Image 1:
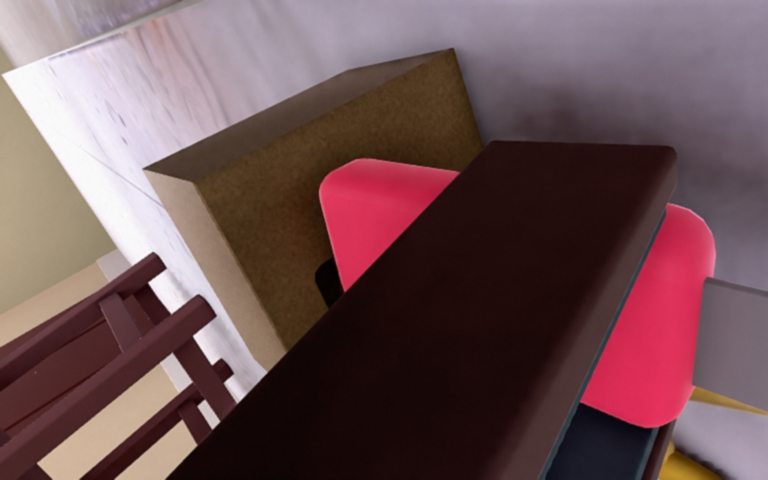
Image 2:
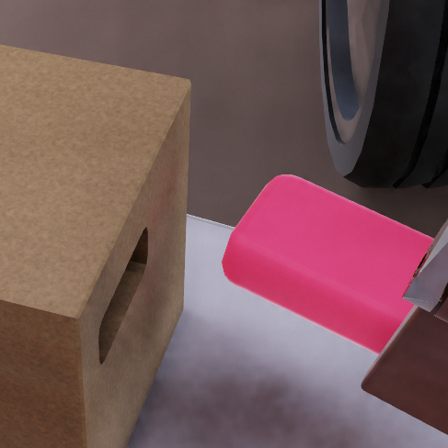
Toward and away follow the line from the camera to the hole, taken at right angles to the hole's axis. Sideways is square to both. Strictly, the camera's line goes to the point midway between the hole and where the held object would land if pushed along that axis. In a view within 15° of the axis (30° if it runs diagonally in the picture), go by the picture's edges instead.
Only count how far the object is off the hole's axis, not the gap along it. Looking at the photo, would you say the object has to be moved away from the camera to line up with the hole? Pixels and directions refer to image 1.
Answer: Yes
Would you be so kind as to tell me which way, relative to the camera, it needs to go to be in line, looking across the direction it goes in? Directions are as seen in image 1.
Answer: Away from the camera
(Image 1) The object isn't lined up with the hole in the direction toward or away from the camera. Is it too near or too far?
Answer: Too near
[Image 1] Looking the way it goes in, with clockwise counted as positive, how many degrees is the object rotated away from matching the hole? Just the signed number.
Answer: +6
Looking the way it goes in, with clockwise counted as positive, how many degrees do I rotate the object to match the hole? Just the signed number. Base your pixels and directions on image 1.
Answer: -6
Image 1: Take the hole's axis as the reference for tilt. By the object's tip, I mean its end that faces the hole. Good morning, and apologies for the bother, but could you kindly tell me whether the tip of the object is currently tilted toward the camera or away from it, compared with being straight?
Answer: Toward
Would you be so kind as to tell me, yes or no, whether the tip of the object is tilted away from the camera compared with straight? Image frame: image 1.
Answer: No
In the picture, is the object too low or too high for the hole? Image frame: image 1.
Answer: It's too high in the picture.
